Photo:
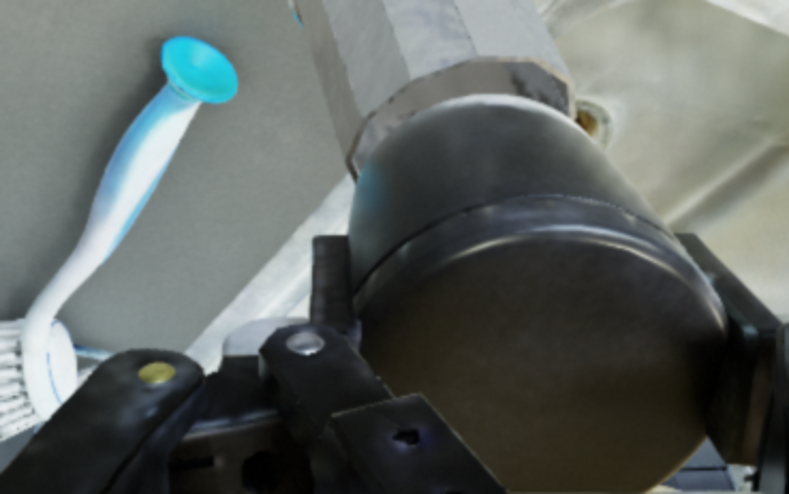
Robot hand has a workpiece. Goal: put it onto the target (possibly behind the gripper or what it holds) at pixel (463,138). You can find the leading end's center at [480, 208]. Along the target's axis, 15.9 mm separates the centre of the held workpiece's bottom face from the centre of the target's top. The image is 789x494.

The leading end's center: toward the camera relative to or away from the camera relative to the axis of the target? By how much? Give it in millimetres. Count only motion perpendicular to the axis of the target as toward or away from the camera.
1.0 mm away
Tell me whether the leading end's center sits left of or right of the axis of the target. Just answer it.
left
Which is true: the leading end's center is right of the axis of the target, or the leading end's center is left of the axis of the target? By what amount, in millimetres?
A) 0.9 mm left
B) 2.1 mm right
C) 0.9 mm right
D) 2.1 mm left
D
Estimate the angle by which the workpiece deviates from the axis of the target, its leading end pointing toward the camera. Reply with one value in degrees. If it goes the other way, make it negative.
-27
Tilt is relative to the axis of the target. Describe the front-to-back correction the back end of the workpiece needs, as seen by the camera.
Leaning away from the camera
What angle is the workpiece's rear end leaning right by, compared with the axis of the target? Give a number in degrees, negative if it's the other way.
-4
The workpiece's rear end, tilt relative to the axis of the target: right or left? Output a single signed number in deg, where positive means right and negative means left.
-4
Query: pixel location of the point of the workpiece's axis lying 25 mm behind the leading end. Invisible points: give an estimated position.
[501, 286]
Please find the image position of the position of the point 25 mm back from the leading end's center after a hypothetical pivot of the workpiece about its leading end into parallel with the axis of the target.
[526, 322]
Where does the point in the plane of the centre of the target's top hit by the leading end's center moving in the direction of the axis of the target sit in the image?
[454, 145]
